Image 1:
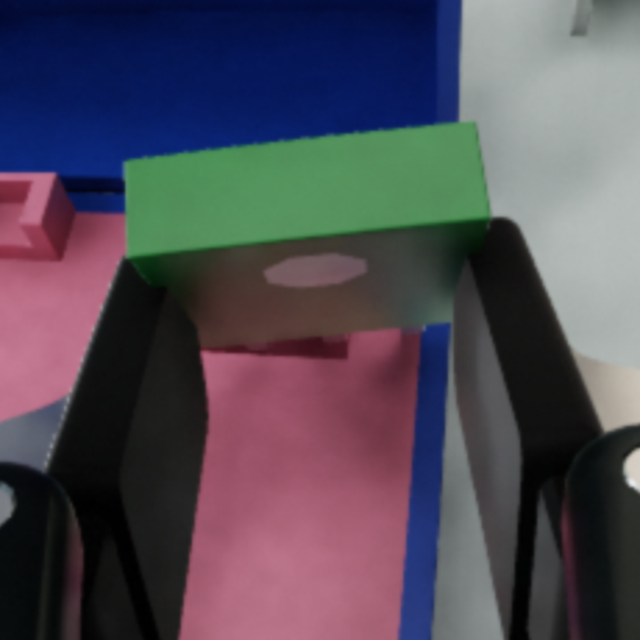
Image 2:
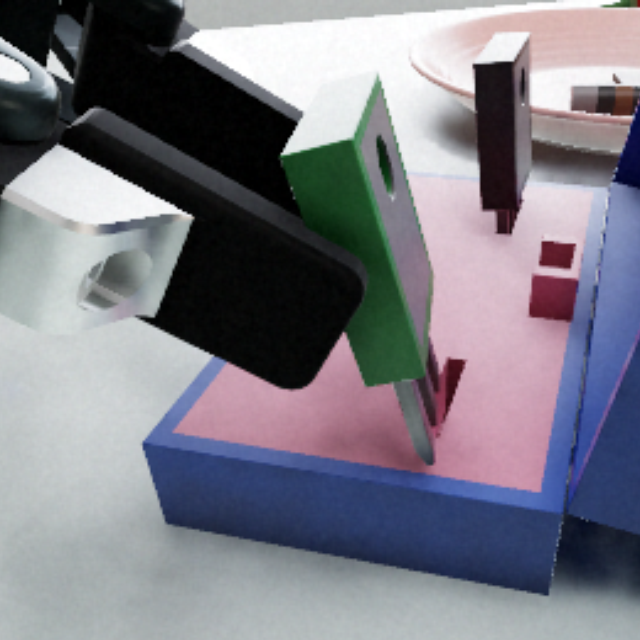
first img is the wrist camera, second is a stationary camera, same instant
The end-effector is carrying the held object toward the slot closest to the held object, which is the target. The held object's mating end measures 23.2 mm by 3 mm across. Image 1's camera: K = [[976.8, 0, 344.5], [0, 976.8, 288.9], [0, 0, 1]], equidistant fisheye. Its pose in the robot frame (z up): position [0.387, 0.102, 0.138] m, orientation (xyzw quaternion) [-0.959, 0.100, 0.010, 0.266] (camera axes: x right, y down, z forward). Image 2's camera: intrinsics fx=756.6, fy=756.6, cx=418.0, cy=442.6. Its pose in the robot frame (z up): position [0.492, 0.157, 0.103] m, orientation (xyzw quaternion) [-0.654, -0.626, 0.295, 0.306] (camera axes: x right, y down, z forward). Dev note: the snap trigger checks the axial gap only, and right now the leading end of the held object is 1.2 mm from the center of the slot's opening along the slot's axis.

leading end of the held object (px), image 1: (336, 337)
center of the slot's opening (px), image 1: (259, 341)
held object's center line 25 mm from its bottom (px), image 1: (325, 285)
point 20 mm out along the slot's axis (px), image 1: (234, 264)
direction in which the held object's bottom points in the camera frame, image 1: [0.04, 0.28, 0.96]
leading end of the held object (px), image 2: (434, 425)
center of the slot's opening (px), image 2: (443, 395)
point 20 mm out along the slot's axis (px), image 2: (445, 298)
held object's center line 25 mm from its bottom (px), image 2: (394, 300)
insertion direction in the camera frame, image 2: [0.00, 0.77, 0.64]
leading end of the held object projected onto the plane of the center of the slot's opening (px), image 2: (433, 430)
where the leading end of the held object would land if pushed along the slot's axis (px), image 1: (337, 341)
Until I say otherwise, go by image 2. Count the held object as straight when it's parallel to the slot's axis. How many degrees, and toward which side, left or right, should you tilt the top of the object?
14.7 degrees, right
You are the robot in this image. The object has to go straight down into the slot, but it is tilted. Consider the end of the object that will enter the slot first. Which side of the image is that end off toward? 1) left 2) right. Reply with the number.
2
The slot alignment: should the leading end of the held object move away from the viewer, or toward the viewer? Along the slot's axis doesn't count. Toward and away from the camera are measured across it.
away
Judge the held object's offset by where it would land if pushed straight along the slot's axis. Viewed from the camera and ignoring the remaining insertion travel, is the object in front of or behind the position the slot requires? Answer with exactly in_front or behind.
in_front
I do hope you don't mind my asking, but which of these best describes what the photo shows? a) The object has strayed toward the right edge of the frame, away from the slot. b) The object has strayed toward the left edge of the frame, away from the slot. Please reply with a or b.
b
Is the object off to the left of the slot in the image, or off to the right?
It's off to the left.
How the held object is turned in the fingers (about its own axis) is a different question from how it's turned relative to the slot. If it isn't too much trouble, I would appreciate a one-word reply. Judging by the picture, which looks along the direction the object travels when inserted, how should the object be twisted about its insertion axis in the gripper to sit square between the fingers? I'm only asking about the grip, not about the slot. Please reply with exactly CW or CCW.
CW
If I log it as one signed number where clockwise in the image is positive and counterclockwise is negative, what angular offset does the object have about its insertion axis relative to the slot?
-10.3°
